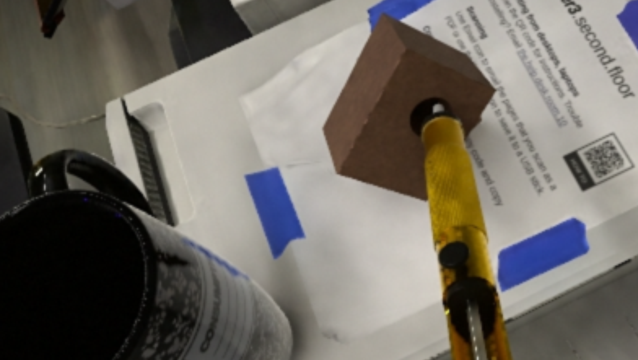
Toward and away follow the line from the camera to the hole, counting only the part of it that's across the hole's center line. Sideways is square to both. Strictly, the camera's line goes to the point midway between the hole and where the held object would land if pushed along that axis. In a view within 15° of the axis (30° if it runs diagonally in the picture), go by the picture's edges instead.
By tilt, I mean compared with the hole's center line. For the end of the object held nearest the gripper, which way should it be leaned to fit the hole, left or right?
right
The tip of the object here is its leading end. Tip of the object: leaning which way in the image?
Right
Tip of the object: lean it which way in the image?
Left
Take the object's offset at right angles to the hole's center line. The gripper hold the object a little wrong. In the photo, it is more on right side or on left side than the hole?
Right side
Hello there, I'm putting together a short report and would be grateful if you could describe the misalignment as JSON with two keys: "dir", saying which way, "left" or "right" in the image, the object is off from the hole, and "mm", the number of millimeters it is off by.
{"dir": "right", "mm": 5.2}
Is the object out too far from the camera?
No
